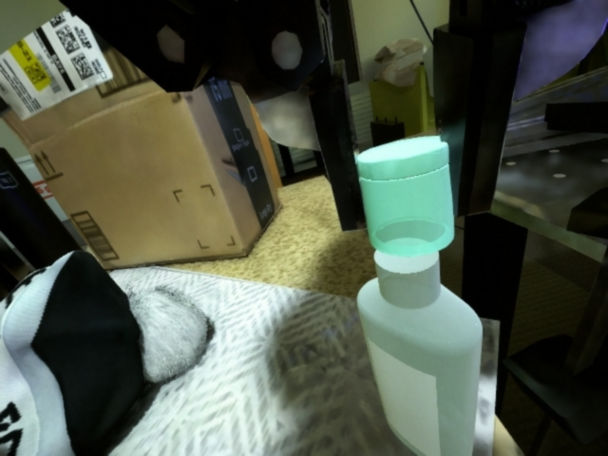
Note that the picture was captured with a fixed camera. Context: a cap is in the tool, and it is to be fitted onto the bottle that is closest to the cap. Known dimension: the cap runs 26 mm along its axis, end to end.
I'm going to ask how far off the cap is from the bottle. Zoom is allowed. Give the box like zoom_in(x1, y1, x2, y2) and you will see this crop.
zoom_in(320, 80, 520, 280)
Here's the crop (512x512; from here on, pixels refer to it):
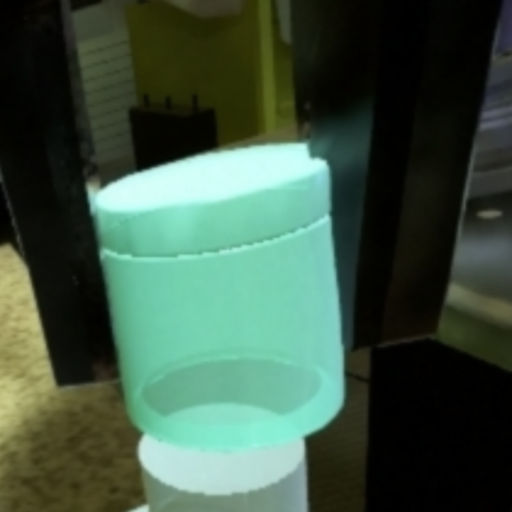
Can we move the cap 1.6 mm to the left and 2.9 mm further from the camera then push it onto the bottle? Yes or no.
No. That move goes the wrong way. Tilt the cap's top 3° nearer to the camera, pivoting on its bottom. Shift the cap 1.6 mm to the left and 2.9 mm nearer to the camera. Then push it straight on.
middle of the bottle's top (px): (217, 444)
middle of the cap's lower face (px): (228, 399)
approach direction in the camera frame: [0.26, 0.86, 0.43]
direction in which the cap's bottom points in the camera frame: [0.25, 0.89, 0.39]
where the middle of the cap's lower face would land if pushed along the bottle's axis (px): (231, 429)
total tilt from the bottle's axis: 3°
